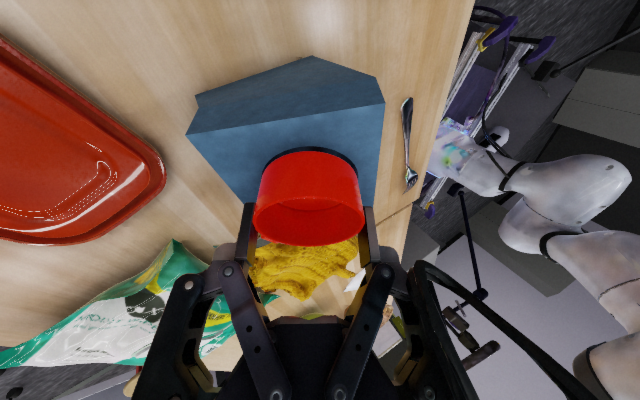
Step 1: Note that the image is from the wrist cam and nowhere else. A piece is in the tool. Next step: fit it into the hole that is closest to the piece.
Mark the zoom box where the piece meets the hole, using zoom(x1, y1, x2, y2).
zoom(190, 80, 410, 300)
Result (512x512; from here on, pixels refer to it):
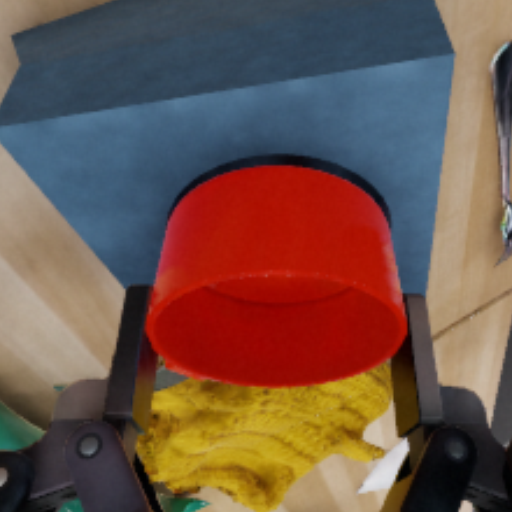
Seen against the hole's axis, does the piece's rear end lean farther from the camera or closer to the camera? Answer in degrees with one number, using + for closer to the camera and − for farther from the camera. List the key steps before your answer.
Leading end at x=279, y=243
30 mm back along its center line: x=279, y=325
If it were straight, that would be at x=280, y=324
The difference has a component of 0.9 px farther from the camera
At about 1.66 px/mm, that's 0.9 / 1.66 = 0.5 mm
Its rear end leans asin(0.5 / 30) = 1° that way, so its leading end points closer to the camera
=> -1
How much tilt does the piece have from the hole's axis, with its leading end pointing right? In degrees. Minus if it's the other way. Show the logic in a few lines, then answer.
Leading end at x=279, y=243
30 mm back along its center line: x=279, y=325
If it were straight, that would be at x=280, y=324
The difference has a component of 1.6 px left
At about 3.44 px/mm, that's 1.6 / 3.44 = 0.5 mm
Its rear end leans asin(0.5 / 30) = 1° that way, so its leading end points right
=> 1
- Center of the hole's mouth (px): x=280, y=240
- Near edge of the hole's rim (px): x=279, y=154
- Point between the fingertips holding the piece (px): x=278, y=282
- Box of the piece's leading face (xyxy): [168, 162, 388, 298]
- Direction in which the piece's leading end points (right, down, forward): [-0.02, -0.84, 0.55]
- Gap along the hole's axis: 4.4 mm
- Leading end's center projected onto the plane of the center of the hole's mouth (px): x=279, y=232
